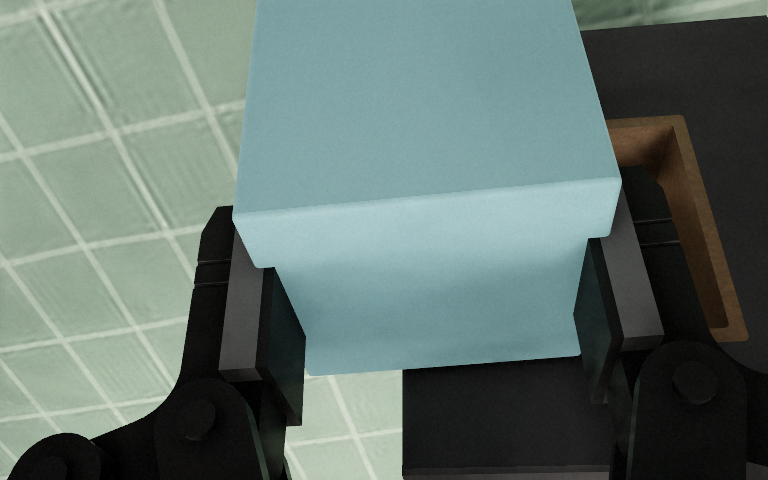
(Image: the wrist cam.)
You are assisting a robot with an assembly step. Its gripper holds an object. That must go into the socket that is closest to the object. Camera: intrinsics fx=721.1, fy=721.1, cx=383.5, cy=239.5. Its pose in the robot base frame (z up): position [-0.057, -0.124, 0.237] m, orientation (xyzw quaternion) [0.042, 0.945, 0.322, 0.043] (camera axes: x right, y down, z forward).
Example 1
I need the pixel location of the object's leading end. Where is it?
(433, 254)

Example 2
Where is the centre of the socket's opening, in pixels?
(571, 223)

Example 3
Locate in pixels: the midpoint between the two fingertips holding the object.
(426, 207)

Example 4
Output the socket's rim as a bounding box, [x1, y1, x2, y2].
[445, 124, 730, 338]

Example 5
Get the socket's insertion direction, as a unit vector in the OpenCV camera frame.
[0.12, 0.56, 0.82]

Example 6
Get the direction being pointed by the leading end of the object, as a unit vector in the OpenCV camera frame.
[0.12, 0.57, 0.81]

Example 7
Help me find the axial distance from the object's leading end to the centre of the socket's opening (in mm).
5.3 mm

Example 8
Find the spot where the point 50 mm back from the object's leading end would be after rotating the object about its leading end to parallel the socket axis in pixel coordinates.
(412, 72)

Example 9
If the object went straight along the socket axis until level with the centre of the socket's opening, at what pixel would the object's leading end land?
(435, 267)

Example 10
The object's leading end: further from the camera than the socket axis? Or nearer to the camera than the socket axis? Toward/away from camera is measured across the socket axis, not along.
Nearer

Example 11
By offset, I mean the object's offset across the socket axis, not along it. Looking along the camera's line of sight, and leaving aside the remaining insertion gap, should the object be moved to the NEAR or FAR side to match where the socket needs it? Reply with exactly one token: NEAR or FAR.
FAR

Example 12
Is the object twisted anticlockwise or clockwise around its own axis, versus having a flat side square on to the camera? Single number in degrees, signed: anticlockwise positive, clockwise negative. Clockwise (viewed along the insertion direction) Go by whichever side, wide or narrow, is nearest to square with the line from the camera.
-1

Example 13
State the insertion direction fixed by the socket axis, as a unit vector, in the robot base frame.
[0.00, 0.95, -0.31]

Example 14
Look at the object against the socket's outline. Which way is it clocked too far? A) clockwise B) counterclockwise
B

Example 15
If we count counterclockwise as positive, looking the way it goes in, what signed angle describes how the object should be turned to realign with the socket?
-3°

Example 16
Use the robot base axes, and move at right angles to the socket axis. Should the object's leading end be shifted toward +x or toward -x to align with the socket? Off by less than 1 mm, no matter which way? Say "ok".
-x

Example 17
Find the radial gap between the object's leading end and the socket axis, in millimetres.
31.1 mm
